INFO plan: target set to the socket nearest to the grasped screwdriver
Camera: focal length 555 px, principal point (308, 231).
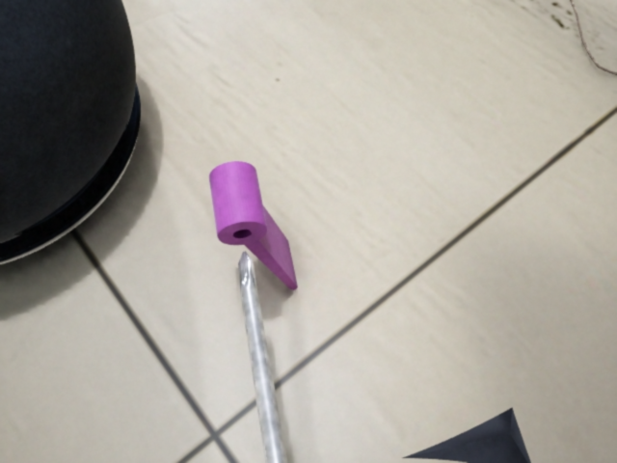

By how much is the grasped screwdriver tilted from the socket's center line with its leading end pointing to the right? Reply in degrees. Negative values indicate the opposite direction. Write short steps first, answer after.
Leading end at (244, 252)
50 mm back along its center line: (266, 392)
If it were straight, that would be at (268, 403)
The difference has a component of 0.8 px to the left
At about 3.51 px/mm, that's 0.8 / 3.51 = 0.2 mm
Its rear end leans asin(0.2 / 50) = 0° that way
Answer: 0
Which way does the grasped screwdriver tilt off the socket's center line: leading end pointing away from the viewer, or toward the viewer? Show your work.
If it were straight, the grasped screwdriver would be seen about 64° from end-on
It's seen about 52° from end-on
Its rear end leans 64 - 52 = 12° toward the viewer, so its leading end points away from the viewer
Answer: Away
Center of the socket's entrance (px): (242, 233)
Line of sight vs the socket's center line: 62°
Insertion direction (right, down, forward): [-0.20, -0.87, 0.45]
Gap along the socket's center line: 7.0 mm
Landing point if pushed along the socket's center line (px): (241, 234)
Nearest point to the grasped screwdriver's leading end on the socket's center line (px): (245, 252)
